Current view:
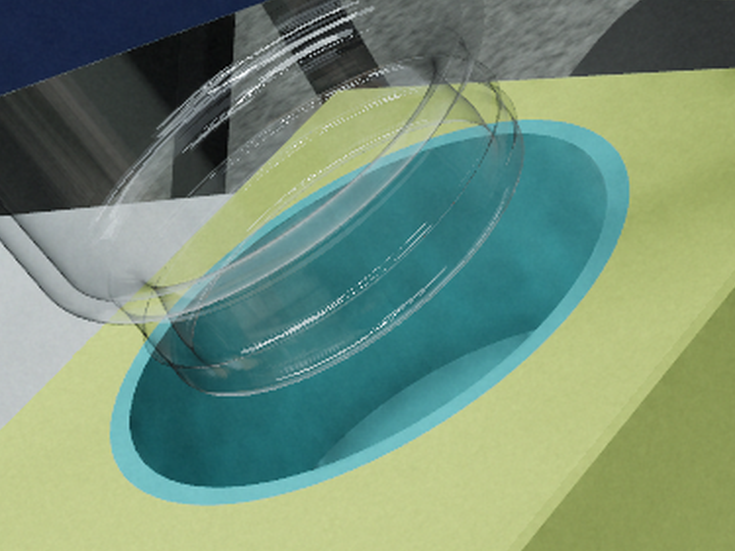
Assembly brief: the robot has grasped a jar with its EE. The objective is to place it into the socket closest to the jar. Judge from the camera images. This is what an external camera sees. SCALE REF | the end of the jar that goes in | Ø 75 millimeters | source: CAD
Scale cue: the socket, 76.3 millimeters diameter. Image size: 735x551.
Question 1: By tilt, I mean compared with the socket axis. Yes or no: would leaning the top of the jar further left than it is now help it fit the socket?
no
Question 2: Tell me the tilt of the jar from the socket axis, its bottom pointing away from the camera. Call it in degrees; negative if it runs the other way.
-1
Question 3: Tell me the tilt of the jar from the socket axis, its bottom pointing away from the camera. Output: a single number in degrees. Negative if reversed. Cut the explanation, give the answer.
-1
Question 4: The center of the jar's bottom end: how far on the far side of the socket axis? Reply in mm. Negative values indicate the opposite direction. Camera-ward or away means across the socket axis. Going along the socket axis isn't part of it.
+10
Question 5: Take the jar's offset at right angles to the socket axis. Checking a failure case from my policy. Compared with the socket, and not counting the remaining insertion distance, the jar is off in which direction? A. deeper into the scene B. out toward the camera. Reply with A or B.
A
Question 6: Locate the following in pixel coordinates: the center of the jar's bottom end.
[348, 251]
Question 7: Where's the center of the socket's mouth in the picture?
[359, 299]
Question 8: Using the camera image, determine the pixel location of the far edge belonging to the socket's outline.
[303, 208]
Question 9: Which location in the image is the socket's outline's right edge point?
[589, 155]
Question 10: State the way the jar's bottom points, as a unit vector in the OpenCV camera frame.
[0.58, 0.72, 0.38]
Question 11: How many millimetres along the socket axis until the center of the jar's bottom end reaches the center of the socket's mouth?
3 mm
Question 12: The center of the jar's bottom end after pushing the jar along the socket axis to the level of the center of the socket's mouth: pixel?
[357, 265]
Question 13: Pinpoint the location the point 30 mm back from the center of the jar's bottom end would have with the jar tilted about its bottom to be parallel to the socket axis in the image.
[244, 85]
